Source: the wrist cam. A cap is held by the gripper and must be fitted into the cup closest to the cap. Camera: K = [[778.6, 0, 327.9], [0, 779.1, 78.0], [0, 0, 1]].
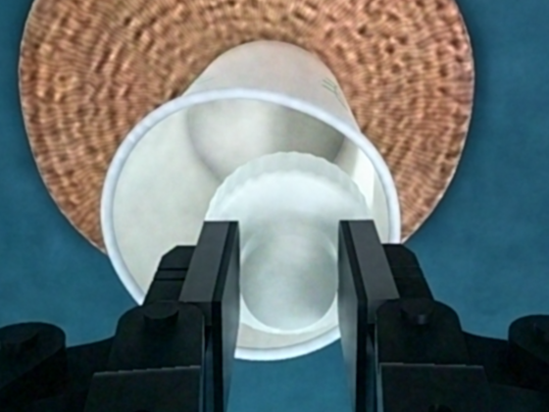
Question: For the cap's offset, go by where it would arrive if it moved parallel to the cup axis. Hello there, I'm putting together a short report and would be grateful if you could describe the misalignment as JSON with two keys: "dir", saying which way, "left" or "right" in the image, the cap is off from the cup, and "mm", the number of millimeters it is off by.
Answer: {"dir": "right", "mm": 9.1}
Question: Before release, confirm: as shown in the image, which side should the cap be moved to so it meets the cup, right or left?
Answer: Left
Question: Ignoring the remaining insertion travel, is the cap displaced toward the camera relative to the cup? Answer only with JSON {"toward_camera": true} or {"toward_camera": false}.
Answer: {"toward_camera": true}
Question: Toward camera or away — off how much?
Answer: 5.3 mm toward the camera.
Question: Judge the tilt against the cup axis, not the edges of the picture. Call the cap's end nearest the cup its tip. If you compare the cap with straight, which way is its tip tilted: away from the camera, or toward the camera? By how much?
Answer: Away from the camera, 7 degrees
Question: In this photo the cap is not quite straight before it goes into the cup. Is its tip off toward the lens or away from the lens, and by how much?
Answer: Away from the lens, 7°
